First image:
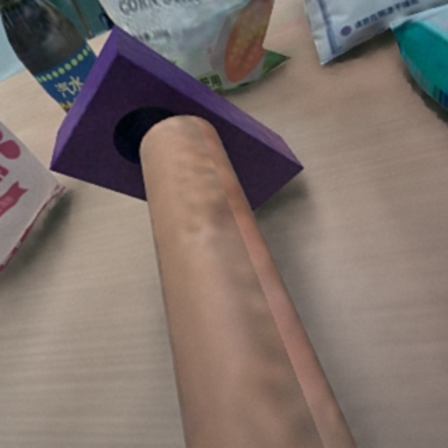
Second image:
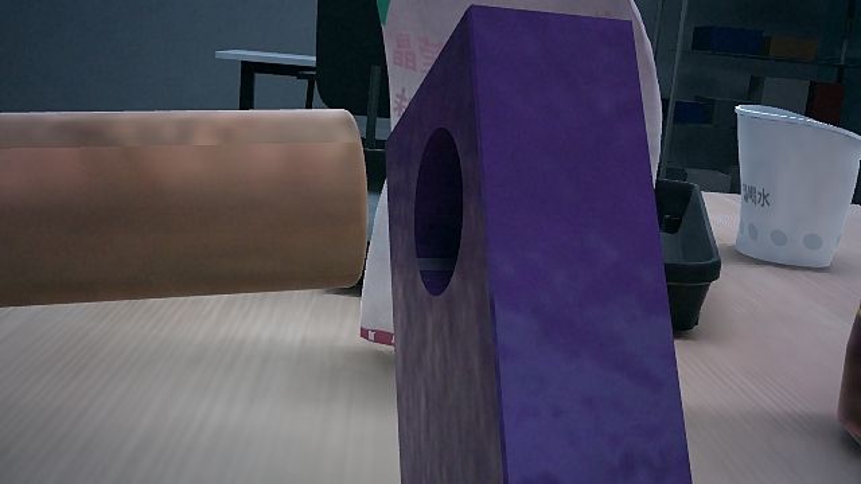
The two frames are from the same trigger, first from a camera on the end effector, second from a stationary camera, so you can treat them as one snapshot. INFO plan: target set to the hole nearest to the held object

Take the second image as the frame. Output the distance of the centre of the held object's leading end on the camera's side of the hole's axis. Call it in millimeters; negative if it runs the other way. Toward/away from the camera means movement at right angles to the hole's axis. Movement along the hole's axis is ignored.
12
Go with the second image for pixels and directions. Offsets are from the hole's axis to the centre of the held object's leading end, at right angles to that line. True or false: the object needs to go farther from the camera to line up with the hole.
True
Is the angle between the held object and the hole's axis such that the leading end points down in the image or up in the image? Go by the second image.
Up
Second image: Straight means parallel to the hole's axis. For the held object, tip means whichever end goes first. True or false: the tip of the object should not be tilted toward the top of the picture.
True
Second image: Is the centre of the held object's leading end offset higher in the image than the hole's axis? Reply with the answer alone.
Yes
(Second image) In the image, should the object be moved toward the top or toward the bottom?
Bottom
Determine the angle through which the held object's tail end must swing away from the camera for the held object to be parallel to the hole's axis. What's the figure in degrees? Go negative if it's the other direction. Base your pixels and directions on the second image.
-2
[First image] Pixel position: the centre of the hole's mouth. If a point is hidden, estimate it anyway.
(150, 138)
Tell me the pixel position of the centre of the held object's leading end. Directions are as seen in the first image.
(179, 146)
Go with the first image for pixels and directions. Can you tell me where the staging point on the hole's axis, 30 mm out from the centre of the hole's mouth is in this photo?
(159, 190)
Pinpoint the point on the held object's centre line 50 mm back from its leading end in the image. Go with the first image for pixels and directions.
(219, 282)
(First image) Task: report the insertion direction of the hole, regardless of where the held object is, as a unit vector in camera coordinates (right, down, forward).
[-0.21, -0.68, 0.70]
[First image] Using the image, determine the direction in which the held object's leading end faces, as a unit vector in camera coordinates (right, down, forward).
[-0.23, -0.73, 0.64]
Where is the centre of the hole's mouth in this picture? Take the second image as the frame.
(436, 211)
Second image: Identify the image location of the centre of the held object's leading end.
(352, 198)
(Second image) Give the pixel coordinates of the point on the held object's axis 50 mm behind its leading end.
(16, 209)
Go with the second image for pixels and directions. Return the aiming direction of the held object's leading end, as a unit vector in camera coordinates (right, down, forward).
[0.97, -0.05, 0.25]
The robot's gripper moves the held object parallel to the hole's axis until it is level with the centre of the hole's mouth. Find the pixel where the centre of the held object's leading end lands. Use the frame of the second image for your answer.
(458, 202)
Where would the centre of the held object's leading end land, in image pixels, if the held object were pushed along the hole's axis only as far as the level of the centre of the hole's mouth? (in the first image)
(171, 119)
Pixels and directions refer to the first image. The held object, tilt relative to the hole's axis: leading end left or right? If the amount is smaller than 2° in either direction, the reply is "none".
none
